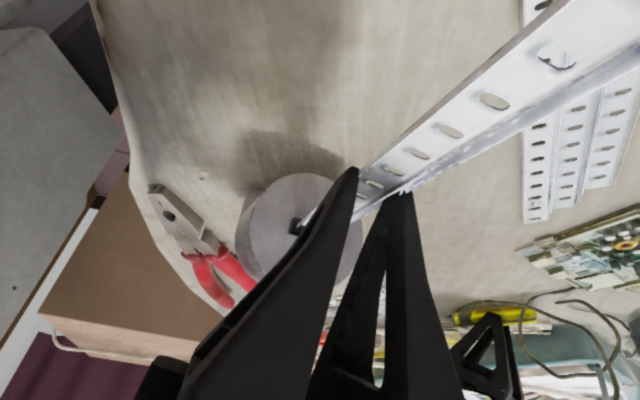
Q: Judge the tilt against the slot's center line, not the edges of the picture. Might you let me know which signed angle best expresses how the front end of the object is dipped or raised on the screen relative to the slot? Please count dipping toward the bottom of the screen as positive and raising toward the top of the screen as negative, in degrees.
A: +5°

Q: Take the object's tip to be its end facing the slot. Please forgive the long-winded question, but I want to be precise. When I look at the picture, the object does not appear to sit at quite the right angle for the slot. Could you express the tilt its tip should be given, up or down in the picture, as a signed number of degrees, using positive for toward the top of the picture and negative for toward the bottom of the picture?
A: +5°

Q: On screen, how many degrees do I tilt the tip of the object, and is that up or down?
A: 5°, up

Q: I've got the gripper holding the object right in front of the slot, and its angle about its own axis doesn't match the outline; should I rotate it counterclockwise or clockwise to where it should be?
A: Rotate it 4° counterclockwise.

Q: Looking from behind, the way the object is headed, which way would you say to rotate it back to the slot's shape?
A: Counterclockwise.

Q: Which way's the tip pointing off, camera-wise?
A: Away from the camera.
